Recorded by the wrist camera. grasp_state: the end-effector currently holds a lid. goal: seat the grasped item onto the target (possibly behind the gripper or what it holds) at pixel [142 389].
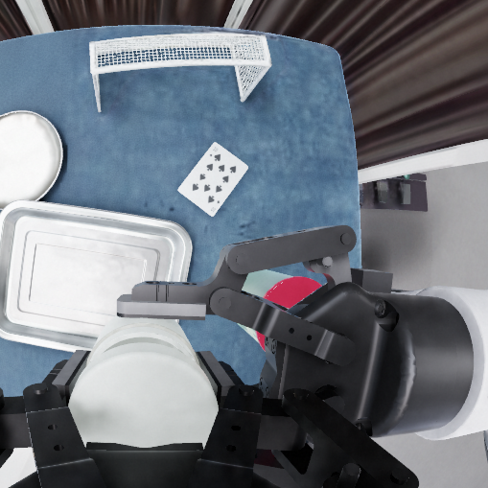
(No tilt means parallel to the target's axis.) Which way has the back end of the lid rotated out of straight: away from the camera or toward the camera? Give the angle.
Away from the camera, 3°

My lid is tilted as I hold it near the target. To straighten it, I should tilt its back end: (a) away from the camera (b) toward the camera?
b

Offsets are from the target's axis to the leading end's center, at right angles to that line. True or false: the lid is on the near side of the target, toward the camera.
False

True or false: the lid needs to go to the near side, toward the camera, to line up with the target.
True

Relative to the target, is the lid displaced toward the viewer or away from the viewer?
Away from the viewer
